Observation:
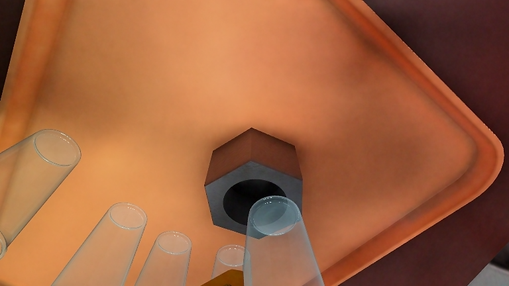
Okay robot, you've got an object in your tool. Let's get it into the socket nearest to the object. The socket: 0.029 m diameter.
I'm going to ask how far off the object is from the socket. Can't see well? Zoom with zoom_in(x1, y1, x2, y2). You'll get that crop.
zoom_in(180, 96, 370, 286)
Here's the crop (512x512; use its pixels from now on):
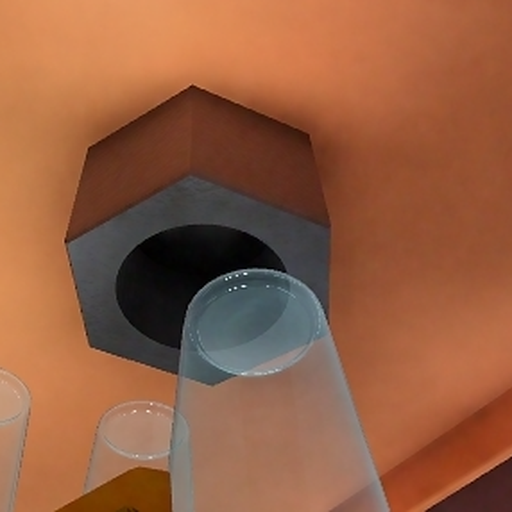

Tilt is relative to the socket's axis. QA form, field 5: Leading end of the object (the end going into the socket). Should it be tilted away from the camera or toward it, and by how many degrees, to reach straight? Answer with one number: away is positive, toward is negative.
-5°

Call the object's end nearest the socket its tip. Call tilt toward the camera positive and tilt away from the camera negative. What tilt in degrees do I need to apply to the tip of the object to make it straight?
+5°

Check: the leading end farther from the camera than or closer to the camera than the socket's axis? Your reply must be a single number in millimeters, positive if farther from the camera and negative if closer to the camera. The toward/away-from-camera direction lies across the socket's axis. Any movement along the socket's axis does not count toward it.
+5.6

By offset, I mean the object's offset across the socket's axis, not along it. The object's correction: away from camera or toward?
Toward the camera.
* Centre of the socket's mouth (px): [202, 291]
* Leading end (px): [253, 324]
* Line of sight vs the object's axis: 42°
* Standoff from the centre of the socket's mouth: 2.3 mm
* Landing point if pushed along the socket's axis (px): [253, 314]
